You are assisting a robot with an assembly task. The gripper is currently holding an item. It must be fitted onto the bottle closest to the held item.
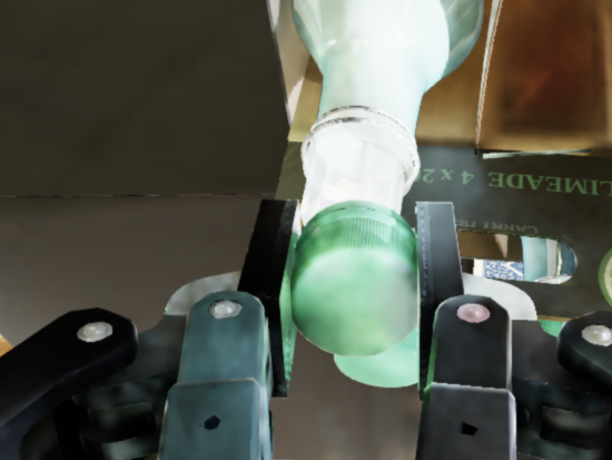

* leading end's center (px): (358, 253)
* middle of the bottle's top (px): (348, 225)
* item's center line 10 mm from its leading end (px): (356, 280)
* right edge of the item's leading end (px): (418, 262)
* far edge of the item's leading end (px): (350, 303)
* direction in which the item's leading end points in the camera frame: [0.02, -0.52, 0.86]
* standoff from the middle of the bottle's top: 6.6 mm
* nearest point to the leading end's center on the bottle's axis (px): (344, 250)
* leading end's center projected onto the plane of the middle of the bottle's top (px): (362, 227)
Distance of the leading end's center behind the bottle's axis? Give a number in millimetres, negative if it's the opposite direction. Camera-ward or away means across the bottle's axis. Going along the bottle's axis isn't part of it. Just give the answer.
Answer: +0.2
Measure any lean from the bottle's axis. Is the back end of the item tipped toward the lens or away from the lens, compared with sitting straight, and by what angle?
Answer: Toward the lens, 25°
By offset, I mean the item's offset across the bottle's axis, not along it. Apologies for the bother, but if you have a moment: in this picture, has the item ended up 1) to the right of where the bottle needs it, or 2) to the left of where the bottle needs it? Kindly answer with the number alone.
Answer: 1
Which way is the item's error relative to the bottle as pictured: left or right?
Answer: Right
